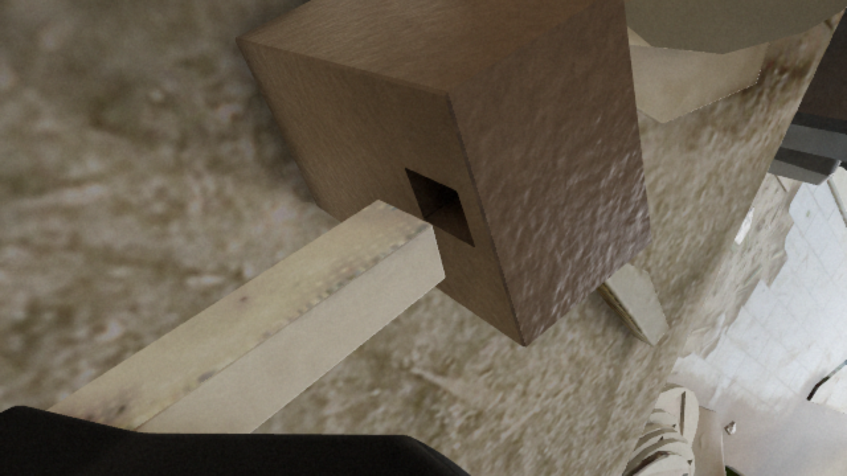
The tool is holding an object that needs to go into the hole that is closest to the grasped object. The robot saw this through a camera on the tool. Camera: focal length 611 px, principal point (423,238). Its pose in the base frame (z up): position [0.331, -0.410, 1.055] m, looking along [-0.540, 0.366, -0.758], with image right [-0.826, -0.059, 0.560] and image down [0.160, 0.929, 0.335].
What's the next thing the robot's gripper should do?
Swing the object's tail end 4° away from the viewer, pivoting on its leading end. Move the object 1.7 mm toward the top of the picture and 3.9 mm away from the viewer. Then slide it straight in.
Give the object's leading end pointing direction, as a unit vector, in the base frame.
[-0.92, -0.39, -0.06]
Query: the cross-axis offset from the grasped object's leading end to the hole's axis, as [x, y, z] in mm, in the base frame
[-0.4, 0.8, -4.2]
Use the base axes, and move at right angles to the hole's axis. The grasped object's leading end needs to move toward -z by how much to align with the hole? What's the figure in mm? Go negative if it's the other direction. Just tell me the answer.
4.2
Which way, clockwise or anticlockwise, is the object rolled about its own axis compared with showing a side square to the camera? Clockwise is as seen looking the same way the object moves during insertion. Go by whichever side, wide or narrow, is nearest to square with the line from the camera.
Clockwise
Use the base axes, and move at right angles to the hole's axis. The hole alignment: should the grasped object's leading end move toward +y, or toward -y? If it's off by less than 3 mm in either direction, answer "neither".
neither
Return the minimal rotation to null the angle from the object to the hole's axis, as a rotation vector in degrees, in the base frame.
[-2, 3, 2]
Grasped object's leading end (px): (413,235)
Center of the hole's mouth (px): (439,206)
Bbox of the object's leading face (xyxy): [378, 198, 449, 275]
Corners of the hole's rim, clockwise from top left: (404,166), (456,190), (475,248), (424,219)
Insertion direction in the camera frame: [0.77, -0.54, 0.33]
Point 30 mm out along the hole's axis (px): (303,298)
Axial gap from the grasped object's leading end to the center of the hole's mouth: 8.8 mm
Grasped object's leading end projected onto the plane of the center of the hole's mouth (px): (451,209)
